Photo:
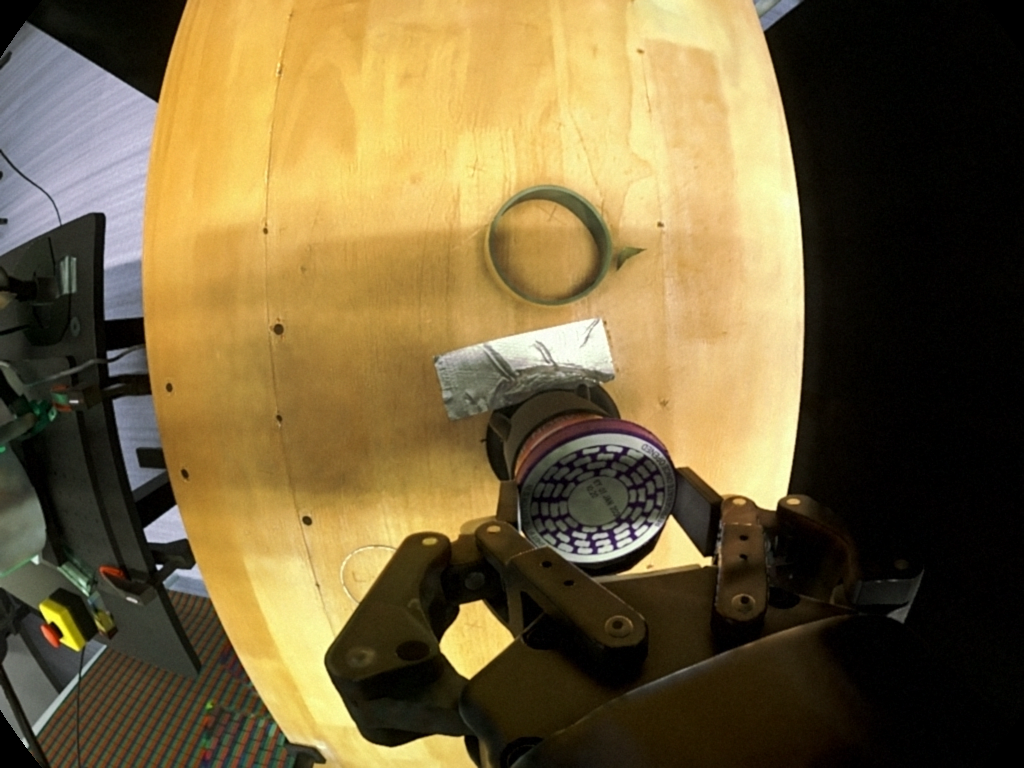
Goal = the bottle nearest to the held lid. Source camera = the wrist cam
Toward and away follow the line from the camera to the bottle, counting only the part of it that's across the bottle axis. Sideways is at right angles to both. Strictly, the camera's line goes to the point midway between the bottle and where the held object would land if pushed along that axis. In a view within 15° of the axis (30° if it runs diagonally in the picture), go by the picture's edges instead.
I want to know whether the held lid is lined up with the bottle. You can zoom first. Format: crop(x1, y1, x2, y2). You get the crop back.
crop(410, 270, 760, 620)
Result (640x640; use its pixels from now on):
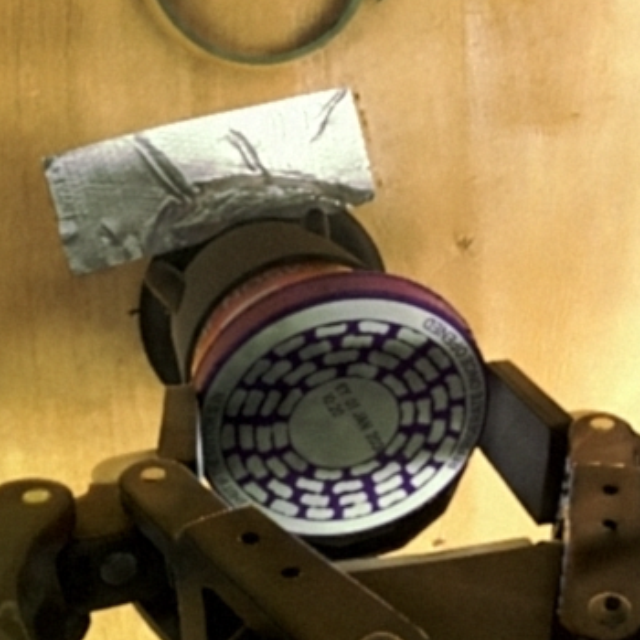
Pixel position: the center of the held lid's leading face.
[338, 405]
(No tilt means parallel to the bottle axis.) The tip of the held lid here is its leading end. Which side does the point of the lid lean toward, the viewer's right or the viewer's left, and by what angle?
The viewer's right, 9°
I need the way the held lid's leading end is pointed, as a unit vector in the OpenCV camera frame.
[-0.01, -0.35, 0.94]
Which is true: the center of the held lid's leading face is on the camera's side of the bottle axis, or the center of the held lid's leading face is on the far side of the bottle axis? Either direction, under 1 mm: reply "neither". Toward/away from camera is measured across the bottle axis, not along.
Camera's side
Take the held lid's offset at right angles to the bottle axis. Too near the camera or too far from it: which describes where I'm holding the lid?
Too near the camera.
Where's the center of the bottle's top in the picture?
[360, 470]
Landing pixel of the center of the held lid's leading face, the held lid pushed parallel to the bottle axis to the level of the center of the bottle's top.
[326, 385]
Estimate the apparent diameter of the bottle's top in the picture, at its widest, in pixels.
238 px
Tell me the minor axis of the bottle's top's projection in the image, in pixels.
191 px
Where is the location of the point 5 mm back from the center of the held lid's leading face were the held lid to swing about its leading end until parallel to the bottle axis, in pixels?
[344, 415]
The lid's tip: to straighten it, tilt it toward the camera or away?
Away, by 7°.
